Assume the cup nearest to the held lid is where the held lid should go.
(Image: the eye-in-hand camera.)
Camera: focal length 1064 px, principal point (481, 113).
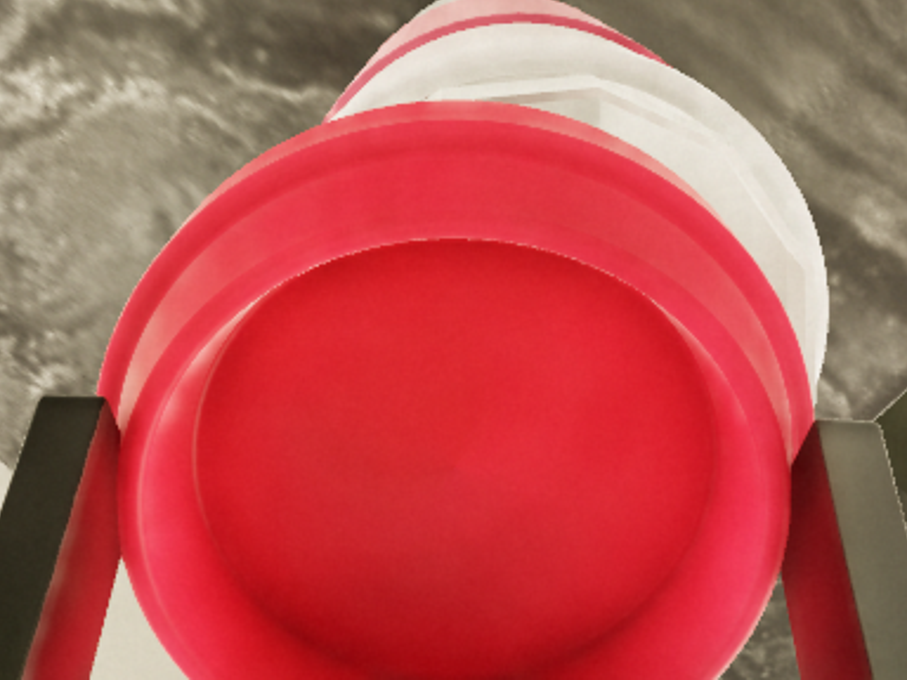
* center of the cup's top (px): (541, 362)
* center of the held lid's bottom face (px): (456, 418)
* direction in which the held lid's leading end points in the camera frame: [-0.01, -0.28, 0.96]
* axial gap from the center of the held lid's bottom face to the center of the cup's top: 9 mm
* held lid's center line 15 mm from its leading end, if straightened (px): (457, 481)
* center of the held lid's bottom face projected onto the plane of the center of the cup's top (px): (456, 386)

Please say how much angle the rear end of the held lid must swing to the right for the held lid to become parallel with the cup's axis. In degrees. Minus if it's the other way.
1

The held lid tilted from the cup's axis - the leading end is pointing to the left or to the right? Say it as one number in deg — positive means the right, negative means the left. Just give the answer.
1

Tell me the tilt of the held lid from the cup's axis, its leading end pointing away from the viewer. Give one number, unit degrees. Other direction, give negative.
-2

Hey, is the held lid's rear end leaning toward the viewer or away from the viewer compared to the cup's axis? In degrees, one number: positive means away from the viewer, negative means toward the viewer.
2

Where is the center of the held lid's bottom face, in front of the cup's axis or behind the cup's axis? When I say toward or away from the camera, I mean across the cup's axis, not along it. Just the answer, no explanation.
behind

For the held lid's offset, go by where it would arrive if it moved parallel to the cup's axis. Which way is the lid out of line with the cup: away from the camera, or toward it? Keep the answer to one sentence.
It is out of line away from the camera.

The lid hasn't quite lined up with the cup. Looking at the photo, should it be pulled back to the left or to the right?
It should be pulled back to the right.

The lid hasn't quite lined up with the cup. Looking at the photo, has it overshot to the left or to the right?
It has overshot to the left.
